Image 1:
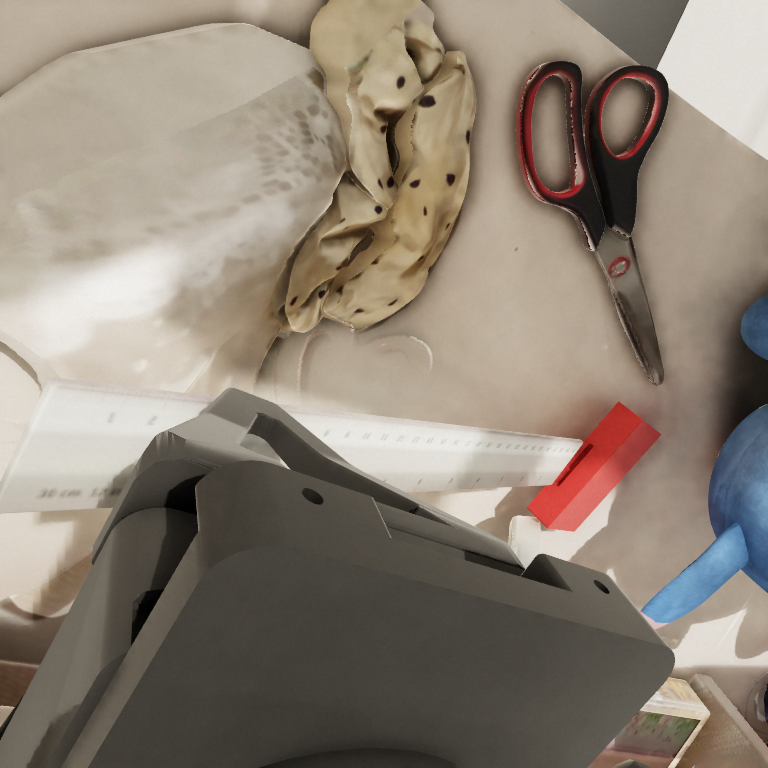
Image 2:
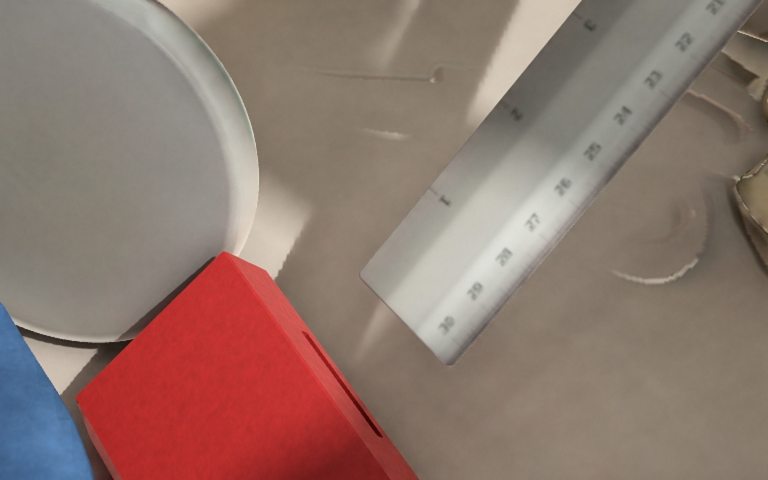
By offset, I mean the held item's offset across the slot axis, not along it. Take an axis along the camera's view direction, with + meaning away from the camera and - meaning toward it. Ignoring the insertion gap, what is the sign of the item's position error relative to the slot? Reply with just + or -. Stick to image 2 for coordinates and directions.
-
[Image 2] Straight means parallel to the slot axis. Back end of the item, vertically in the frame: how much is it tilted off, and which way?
7°, up
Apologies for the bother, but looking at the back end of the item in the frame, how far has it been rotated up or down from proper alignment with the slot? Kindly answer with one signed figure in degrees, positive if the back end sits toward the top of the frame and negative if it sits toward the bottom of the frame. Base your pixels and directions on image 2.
+7°
